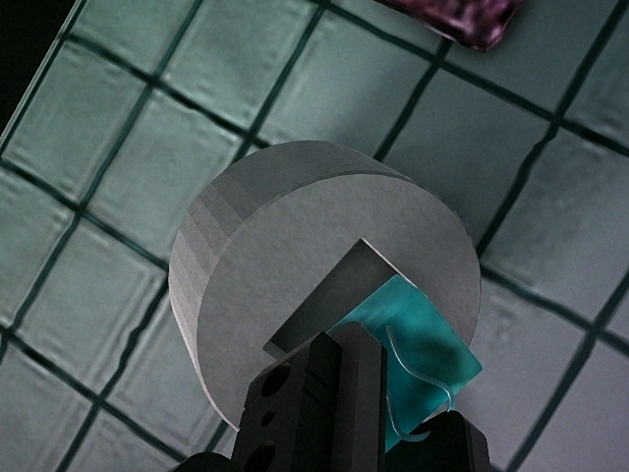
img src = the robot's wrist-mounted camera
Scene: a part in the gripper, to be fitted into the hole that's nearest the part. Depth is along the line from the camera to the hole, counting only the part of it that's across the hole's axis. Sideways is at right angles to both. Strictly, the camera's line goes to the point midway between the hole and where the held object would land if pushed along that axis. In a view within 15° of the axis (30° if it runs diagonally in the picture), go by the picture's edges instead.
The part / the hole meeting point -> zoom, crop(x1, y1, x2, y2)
crop(170, 120, 510, 460)
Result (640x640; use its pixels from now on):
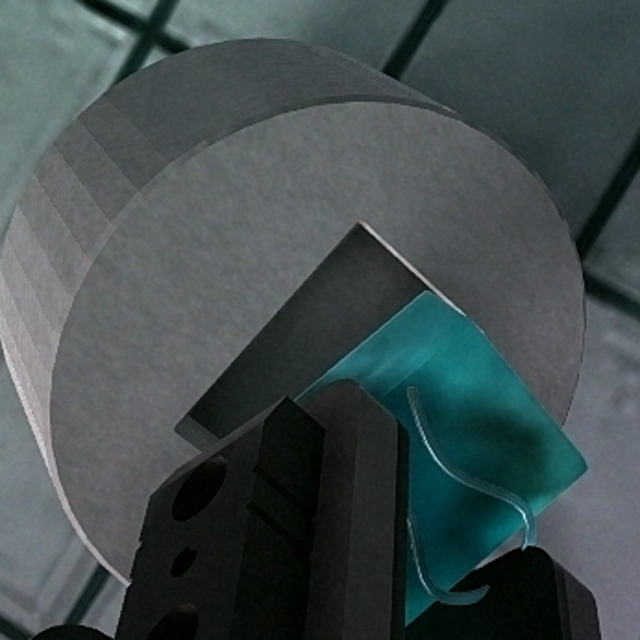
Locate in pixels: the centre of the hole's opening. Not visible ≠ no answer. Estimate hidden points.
(334, 380)
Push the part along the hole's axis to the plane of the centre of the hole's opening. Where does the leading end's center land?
(343, 393)
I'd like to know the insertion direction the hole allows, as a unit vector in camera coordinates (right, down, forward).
[-0.34, -0.31, 0.89]
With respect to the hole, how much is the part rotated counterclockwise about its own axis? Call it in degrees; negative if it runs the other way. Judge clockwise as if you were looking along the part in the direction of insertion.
-10
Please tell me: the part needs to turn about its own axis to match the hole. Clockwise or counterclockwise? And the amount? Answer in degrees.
10° counterclockwise
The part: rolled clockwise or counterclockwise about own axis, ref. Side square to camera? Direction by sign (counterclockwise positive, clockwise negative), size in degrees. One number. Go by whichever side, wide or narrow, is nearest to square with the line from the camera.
-3
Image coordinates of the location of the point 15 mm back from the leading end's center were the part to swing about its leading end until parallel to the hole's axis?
(436, 498)
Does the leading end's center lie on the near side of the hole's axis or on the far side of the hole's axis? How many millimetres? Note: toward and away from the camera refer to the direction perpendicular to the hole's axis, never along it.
2 mm to the far side
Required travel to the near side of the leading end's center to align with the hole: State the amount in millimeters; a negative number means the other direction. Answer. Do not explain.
2
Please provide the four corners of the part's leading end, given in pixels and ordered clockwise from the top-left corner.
(224, 450), (423, 285), (519, 411), (330, 572)
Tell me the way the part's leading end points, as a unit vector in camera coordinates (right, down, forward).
[-0.23, -0.19, 0.95]
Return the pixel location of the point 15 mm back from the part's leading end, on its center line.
(421, 481)
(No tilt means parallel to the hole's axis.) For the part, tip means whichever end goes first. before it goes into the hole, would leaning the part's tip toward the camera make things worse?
no
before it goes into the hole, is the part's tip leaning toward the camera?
no
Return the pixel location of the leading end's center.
(376, 430)
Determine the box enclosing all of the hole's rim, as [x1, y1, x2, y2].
[171, 218, 486, 531]
